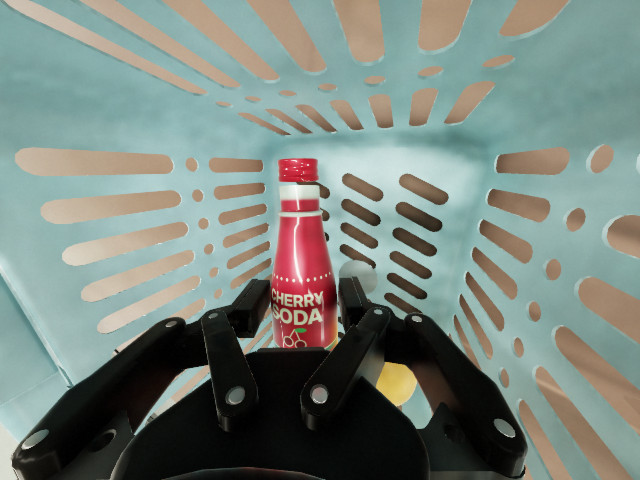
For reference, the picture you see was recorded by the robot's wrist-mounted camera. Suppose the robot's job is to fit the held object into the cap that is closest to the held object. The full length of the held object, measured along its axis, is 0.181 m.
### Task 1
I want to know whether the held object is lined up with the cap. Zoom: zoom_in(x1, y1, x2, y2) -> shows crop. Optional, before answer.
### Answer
zoom_in(210, 130, 360, 280)
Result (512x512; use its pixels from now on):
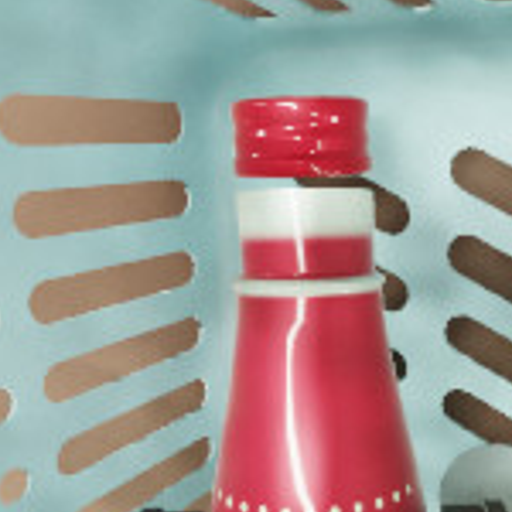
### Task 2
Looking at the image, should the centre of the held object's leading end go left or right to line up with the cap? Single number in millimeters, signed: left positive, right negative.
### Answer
0
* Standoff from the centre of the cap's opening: 3 mm
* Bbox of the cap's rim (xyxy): [241, 171, 366, 178]
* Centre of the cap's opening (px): [304, 174]
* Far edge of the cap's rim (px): [304, 172]
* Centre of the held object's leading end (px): [305, 193]
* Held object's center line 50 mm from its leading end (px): [315, 420]
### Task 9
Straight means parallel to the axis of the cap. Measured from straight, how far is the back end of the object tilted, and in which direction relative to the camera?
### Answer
8°, toward the camera
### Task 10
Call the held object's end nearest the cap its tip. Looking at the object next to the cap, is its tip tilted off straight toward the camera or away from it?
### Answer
Its tip is tilted off away from the camera.
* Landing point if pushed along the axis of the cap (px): [304, 178]
